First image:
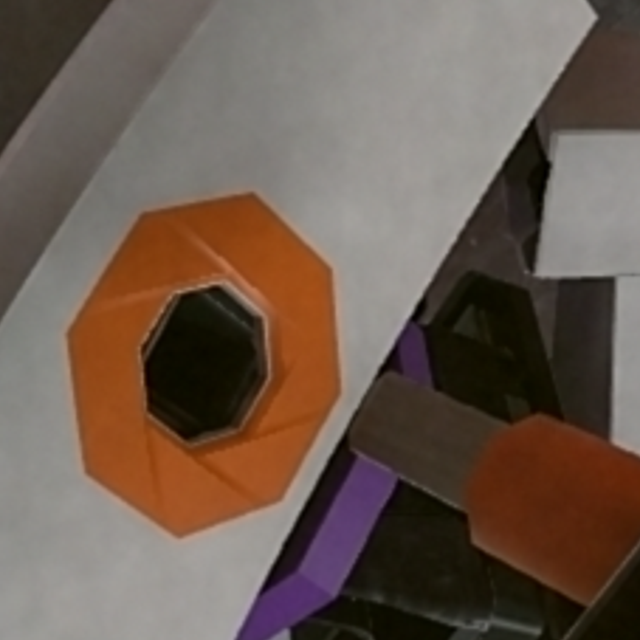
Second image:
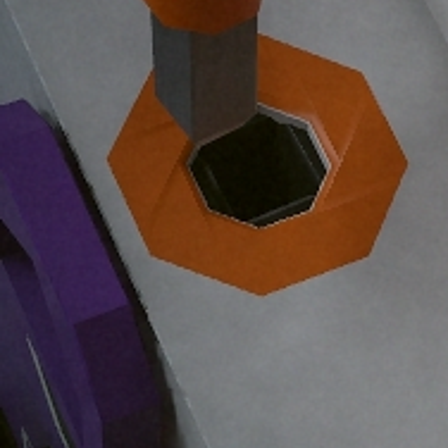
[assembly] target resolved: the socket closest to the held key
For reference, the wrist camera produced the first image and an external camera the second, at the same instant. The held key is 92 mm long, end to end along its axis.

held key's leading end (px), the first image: (381, 417)
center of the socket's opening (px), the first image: (212, 364)
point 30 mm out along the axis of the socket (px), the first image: (406, 403)
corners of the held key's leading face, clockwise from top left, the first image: (373, 369), (422, 398), (389, 462), (338, 436)
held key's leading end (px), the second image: (206, 119)
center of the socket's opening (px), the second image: (259, 161)
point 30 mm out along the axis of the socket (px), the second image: (274, 32)
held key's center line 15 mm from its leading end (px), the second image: (204, 32)
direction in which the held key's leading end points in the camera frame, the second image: [-0.18, 0.60, 0.78]
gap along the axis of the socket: 18.2 mm
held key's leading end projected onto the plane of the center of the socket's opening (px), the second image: (201, 193)
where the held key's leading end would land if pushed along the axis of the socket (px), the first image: (269, 393)
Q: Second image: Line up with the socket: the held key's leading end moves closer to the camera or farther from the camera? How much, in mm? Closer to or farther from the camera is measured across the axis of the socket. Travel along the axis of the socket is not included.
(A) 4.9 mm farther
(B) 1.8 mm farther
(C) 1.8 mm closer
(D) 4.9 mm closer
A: A
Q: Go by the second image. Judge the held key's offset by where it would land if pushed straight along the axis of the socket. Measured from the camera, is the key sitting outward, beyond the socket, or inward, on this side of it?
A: Inward
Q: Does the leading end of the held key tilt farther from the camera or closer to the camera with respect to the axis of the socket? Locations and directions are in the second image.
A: closer
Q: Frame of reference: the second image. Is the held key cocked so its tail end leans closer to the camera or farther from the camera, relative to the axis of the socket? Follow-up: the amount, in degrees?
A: farther, 9°
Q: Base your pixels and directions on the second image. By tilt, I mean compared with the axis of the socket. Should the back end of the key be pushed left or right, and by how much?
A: Right, 3°
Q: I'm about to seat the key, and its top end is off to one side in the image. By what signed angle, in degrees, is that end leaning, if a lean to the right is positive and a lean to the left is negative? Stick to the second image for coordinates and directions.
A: -3°
